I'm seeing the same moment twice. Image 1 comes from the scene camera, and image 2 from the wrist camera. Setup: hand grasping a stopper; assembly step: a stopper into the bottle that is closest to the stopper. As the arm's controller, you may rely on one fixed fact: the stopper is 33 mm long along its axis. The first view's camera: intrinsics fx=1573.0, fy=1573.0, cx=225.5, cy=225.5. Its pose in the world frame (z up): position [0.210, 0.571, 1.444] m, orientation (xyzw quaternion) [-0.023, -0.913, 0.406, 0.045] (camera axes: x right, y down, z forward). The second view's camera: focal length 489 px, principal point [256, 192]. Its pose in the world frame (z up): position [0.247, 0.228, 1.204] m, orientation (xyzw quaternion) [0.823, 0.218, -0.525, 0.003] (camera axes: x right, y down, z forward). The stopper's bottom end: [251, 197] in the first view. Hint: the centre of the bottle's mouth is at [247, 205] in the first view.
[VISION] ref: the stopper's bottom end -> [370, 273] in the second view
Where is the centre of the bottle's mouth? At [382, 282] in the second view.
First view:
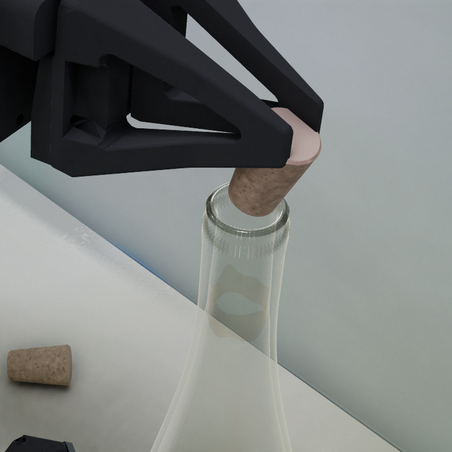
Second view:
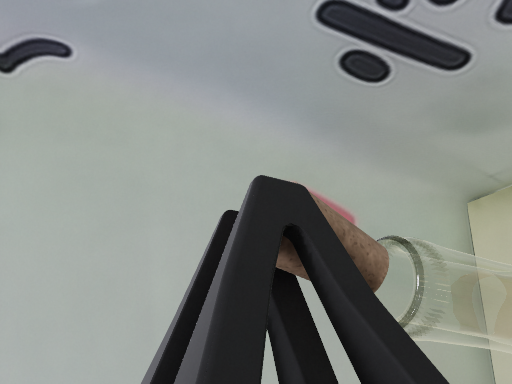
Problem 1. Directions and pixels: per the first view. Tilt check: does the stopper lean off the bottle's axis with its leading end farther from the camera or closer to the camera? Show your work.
Leading end at [251, 197]
10 mm back along its center line: [262, 179]
If it were straight, that would be at [253, 173]
The difference has a component of 3.1 px closer to the camera
At about 2.0 px/mm, that's 3.1 / 2.0 = 1.6 mm
Its rear end leans asin(1.6 / 10) = 9° that way, so its leading end points farther from the camera
=> Farther
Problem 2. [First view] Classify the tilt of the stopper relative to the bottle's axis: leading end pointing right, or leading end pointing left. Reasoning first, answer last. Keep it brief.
Leading end at [251, 197]
10 mm back along its center line: [262, 179]
If it were straight, that would be at [253, 173]
The difference has a component of 8.9 px right
At about 3.11 px/mm, that's 8.9 / 3.11 = 2.9 mm
Its rear end leans asin(2.9 / 10) = 17° that way, so its leading end points left
=> Left
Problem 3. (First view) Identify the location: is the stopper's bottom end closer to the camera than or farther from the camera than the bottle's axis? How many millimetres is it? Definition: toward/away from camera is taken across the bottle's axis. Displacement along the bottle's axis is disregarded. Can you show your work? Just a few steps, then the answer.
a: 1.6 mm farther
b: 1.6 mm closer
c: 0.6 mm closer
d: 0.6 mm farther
The first view: leading end at [251, 197], bottle at [247, 205]
The second view: leading end at [370, 273], bottle at [382, 282]
Let g be the gap along the axis, d the offset away from the first view's camera, and s the offset to the right in the first view
s ≈ 0.8 mm
In the first view it looks 2.8 mm out along the axis: 0.75 g + 0.66 d = 2.8
In the second view it looks -1.8 mm across the axis (down is positive): 0.84 d - 0.54 s = -1.8
Solving: g = 5.2 mm, d = -1.6 mm
=> b
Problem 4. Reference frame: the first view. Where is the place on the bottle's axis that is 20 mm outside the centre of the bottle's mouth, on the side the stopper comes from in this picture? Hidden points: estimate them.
[252, 158]
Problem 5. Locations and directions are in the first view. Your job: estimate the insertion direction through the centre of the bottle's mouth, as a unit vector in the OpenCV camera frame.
[-0.06, 0.74, 0.67]
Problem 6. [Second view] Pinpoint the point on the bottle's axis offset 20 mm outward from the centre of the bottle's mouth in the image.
[326, 271]
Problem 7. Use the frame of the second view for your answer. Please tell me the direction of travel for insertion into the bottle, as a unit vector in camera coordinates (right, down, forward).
[0.86, 0.22, 0.45]
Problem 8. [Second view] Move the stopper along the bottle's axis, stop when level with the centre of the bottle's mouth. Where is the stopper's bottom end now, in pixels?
[384, 276]
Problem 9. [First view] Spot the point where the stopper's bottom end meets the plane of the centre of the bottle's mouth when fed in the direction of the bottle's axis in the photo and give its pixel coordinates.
[250, 209]
